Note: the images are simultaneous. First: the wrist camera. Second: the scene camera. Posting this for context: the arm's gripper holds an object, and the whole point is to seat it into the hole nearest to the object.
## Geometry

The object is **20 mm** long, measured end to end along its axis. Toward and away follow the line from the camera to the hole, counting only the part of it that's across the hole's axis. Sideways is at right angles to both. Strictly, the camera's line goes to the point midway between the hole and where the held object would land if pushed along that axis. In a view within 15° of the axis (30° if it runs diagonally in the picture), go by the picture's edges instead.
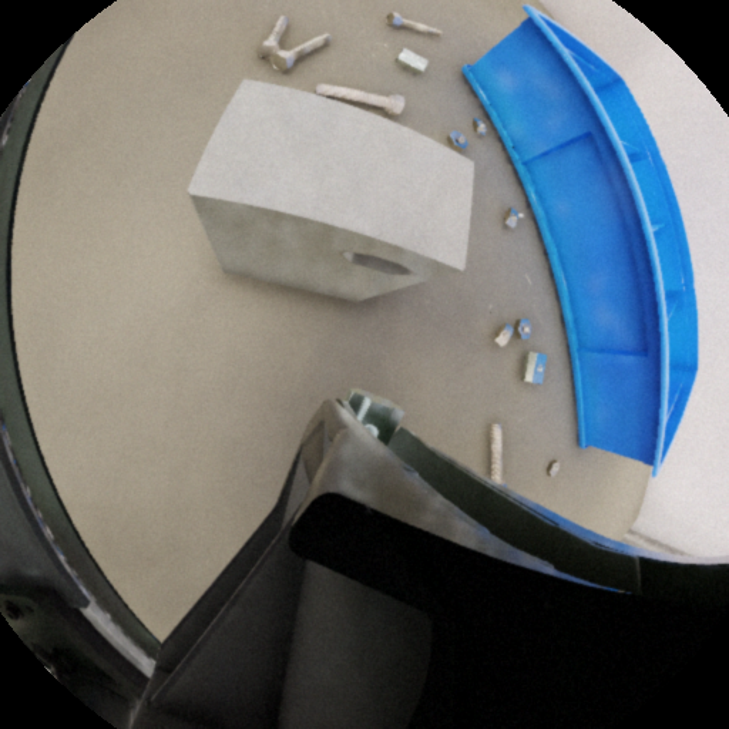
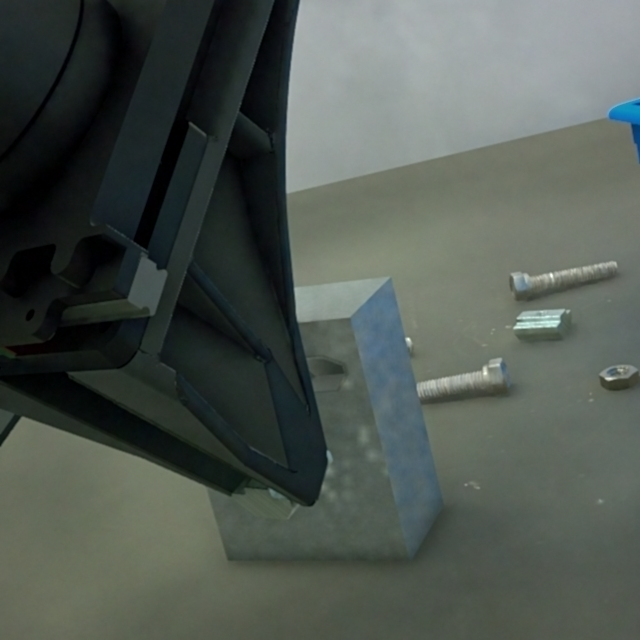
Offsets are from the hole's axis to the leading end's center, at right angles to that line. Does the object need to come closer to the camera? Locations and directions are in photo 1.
Yes.
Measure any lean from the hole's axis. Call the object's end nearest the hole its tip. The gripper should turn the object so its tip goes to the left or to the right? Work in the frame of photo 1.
So the tip goes to the left.
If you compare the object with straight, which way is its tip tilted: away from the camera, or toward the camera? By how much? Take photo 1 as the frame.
Toward the camera, 5.1 degrees
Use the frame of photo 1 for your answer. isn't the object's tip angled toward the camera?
yes
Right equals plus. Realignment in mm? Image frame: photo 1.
-6.7 mm
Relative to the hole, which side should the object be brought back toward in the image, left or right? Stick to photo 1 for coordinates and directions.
Left
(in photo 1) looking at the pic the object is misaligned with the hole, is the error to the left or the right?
to the right
